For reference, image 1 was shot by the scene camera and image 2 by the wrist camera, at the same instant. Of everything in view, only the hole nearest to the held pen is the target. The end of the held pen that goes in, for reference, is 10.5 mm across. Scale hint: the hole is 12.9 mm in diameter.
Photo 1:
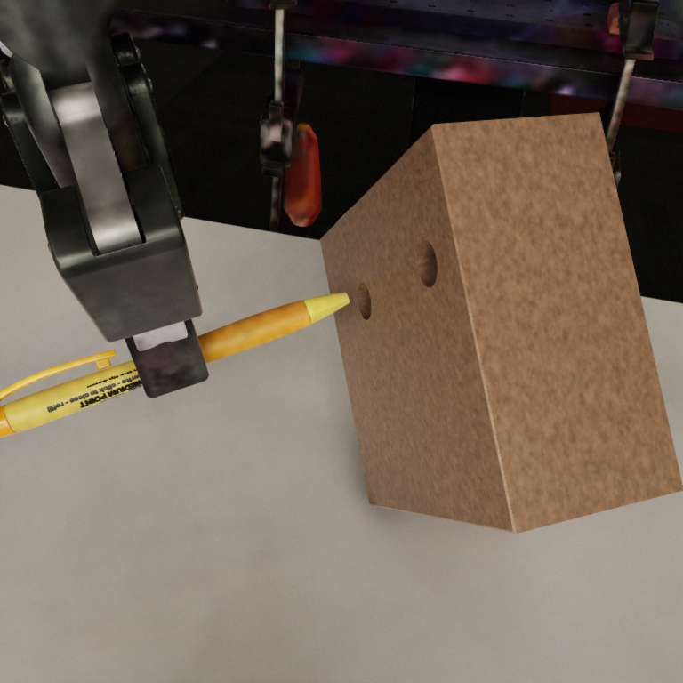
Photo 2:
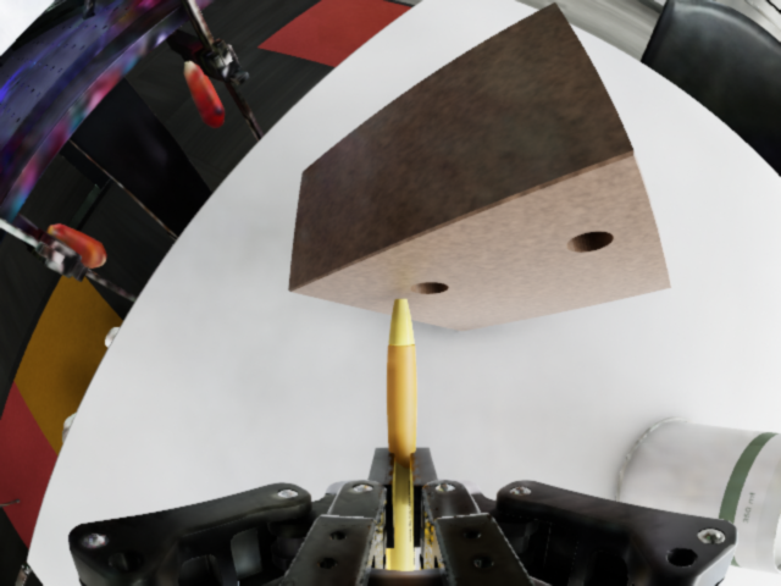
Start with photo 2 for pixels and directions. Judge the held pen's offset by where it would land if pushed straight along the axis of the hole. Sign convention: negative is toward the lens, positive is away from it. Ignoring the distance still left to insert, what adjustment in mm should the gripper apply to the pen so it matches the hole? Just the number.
-3.8
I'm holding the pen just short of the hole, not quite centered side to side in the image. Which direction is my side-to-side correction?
Rightward.
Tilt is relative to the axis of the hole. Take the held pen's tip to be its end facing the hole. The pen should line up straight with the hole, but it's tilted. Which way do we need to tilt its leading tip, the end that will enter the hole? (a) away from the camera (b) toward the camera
a
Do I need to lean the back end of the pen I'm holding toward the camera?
Yes.
